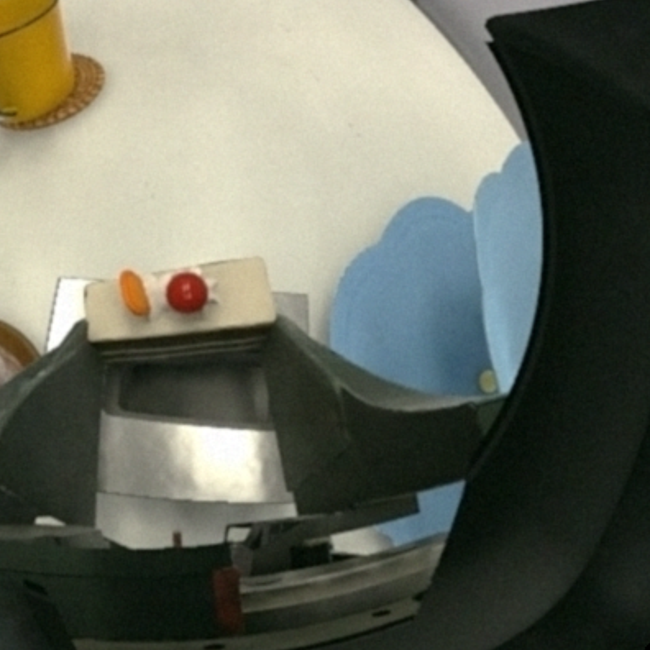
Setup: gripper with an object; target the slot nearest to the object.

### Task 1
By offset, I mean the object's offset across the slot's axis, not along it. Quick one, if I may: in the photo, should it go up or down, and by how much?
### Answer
Down, 22.1 mm
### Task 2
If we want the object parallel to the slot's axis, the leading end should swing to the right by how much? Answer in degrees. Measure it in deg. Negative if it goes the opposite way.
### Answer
1
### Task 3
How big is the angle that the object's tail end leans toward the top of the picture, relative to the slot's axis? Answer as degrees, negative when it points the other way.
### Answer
1
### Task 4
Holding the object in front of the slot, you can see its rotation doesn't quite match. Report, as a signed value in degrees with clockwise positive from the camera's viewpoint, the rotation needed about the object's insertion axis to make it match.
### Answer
+12 degrees
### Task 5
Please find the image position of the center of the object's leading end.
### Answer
(178, 331)
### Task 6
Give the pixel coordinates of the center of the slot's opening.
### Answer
(201, 385)
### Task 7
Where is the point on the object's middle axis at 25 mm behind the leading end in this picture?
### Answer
(178, 310)
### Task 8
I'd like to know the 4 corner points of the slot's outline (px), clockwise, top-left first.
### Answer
(124, 343), (282, 354), (281, 424), (116, 414)
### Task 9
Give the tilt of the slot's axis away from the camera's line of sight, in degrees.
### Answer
9
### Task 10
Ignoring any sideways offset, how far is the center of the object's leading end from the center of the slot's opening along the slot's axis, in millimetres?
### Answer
Hard to tell when looking along the axis: probably 1 to 19 mm. A look from the side would help.
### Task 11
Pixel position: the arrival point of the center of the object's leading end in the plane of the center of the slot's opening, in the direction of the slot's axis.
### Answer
(178, 335)
